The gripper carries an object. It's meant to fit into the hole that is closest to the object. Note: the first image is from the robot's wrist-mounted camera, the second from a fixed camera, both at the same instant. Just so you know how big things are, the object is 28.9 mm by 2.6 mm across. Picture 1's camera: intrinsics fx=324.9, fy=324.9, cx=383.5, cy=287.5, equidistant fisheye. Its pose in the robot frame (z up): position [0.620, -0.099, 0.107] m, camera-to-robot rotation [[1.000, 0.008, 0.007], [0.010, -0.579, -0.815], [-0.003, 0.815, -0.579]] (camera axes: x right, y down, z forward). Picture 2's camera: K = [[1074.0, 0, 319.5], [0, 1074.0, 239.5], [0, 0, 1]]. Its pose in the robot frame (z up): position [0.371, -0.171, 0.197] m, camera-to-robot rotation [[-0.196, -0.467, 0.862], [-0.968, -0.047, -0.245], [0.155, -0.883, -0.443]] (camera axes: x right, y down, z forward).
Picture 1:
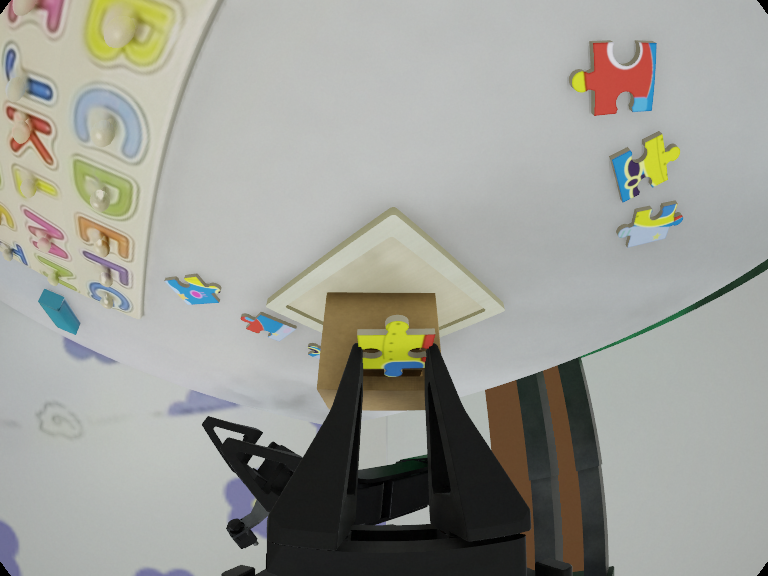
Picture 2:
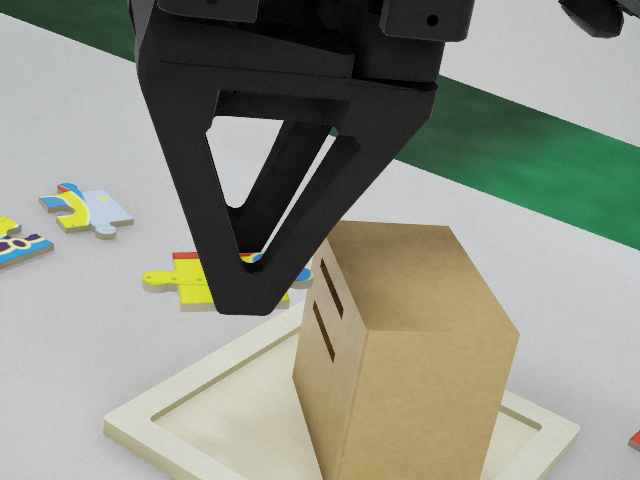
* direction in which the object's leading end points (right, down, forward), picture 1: [-0.01, 0.64, 0.77]
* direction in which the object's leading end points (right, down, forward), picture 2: [0.98, -0.02, 0.21]
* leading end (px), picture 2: (313, 277)
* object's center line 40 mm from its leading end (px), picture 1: (396, 329)
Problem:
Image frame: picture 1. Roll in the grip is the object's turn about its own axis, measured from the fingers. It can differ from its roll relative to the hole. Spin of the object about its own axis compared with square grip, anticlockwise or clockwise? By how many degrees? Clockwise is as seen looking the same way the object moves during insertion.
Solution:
anticlockwise, 0.9°
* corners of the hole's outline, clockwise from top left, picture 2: (321, 256), (343, 309), (341, 320), (320, 266)
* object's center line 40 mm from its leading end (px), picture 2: (169, 281)
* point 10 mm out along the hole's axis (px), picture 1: (392, 365)
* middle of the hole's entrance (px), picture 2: (331, 287)
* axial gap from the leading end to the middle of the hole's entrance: 5.6 mm
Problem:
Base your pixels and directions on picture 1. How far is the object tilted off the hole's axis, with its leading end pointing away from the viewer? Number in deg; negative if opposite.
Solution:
-4.2
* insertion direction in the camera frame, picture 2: [0.97, 0.05, 0.25]
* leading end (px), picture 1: (392, 374)
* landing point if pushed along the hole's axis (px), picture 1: (392, 378)
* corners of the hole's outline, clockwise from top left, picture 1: (361, 369), (422, 369), (422, 376), (361, 376)
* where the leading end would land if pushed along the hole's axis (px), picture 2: (332, 278)
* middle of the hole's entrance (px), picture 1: (392, 373)
